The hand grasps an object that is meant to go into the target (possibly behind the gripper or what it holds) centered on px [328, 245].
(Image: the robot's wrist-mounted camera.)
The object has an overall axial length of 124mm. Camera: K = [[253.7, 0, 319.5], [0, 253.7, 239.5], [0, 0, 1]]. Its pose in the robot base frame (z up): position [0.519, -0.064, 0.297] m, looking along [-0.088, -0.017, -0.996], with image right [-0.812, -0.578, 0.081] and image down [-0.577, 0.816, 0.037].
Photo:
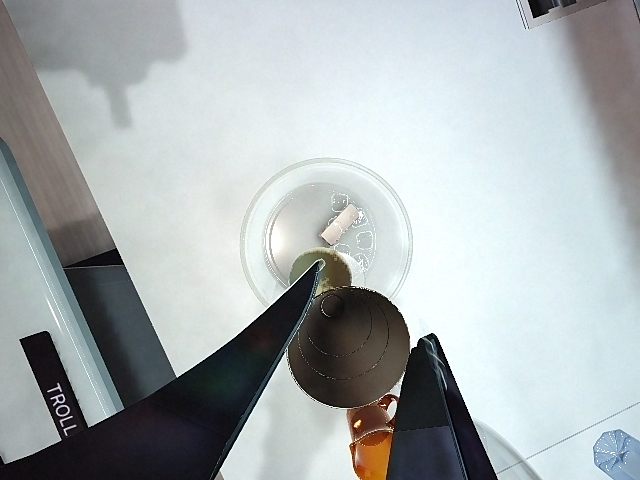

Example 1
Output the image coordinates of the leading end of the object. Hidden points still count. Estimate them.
(320, 278)
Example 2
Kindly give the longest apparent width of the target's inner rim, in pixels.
166
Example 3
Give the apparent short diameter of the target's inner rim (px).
164
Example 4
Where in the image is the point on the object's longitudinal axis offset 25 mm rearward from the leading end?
(323, 285)
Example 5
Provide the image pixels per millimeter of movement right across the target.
1.1
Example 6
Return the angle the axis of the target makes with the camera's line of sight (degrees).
7.5
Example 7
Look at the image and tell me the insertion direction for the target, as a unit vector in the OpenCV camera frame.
[-0.08, -0.04, 1.00]
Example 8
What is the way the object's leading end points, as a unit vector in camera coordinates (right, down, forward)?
[-0.08, -0.05, 1.00]
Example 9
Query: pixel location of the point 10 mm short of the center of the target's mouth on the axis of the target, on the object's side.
(330, 246)
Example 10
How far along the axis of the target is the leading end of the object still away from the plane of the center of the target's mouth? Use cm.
Unclear from nearly end-on: roughly 0.40 to 2.70 cm. A look from the side would help.
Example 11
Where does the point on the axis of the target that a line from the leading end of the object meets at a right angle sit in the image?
(330, 246)
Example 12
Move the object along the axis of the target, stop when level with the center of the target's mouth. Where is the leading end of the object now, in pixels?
(319, 276)
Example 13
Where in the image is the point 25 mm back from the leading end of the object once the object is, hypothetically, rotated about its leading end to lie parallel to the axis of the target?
(323, 284)
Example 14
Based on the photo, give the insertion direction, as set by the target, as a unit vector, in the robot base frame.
[0.00, 0.00, -1.00]
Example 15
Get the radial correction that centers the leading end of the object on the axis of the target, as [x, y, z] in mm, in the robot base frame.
[9.1, -26.4, 0.0]
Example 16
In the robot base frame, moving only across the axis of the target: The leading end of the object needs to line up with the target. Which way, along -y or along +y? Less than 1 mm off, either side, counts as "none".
-y
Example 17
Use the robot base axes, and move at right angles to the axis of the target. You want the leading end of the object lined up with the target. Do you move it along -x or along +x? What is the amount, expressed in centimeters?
0.91 cm +x
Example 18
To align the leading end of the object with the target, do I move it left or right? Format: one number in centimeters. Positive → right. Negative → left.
0.79
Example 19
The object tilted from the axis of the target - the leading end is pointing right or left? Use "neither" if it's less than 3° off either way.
neither
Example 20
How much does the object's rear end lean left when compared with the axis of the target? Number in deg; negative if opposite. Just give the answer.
0.2
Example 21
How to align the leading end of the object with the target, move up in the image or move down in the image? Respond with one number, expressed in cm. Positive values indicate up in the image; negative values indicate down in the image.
2.67
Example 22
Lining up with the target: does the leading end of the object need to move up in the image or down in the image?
up
